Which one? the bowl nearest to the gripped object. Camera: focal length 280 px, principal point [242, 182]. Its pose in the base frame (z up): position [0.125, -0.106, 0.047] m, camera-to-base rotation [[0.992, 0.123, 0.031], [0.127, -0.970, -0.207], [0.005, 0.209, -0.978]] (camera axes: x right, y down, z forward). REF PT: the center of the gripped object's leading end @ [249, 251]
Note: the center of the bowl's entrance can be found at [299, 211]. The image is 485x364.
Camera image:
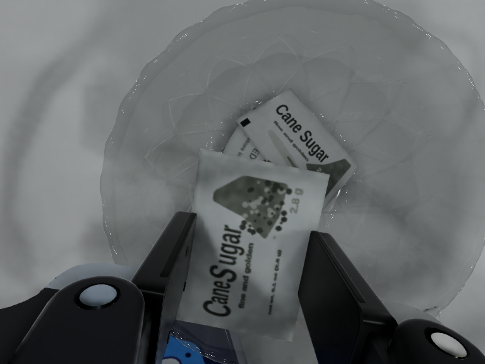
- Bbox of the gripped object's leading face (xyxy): [175, 148, 332, 340]
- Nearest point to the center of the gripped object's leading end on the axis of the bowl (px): [302, 216]
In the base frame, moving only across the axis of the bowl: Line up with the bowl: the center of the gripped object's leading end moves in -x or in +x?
+x
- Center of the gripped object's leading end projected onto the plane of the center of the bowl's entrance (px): [249, 244]
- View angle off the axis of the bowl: 21°
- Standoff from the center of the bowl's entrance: 5.1 mm
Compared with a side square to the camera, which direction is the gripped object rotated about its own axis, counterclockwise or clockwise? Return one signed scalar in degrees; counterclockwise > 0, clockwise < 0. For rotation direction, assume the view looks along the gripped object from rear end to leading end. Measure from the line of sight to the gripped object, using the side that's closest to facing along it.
-13
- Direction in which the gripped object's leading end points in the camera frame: [0.00, -0.21, 0.98]
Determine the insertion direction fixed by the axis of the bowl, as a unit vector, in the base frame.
[0.00, 0.00, -1.00]
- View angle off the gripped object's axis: 26°
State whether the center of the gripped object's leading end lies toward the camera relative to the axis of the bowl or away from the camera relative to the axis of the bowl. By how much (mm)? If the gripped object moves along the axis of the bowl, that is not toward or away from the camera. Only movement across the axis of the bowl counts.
Away, 5.9 mm
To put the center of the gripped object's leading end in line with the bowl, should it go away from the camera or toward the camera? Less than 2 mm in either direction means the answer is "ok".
Toward
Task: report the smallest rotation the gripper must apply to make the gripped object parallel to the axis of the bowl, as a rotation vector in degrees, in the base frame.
[0, 0, 0]
